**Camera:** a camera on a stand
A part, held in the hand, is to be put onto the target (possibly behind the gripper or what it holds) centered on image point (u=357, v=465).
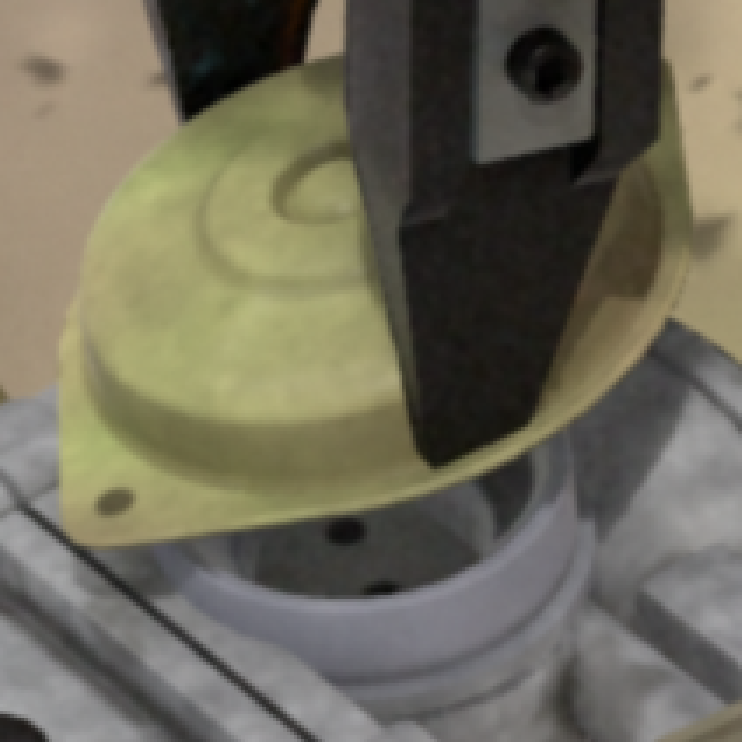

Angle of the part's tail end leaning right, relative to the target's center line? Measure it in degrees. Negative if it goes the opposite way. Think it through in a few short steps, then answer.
Bottom at (374, 295)
10 mm back along its center line: (340, 201)
If it were straight, that would be at (364, 198)
The difference has a component of 24.8 px left
At about 12.7 px/mm, that's 24.8 / 12.7 = 2.0 mm
Its tail end leans asin(2.0 / 10) = 12° that way, so its bottom points right
Answer: -12
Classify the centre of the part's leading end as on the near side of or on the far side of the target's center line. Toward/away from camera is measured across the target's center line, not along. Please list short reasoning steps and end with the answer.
Bottom at (374, 295), target at (357, 465)
Gap along the axis ≈ 9.5 mm
Pushed straight on, it lands at (383, 386)
Its miss has a component of 75.5 px to the far side
Scale that way ≈ 8.1 px/mm
Offset = 75.5 / 8.1 = 9.3 mm
Answer: Far side
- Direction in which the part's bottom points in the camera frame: [0.29, 0.74, 0.61]
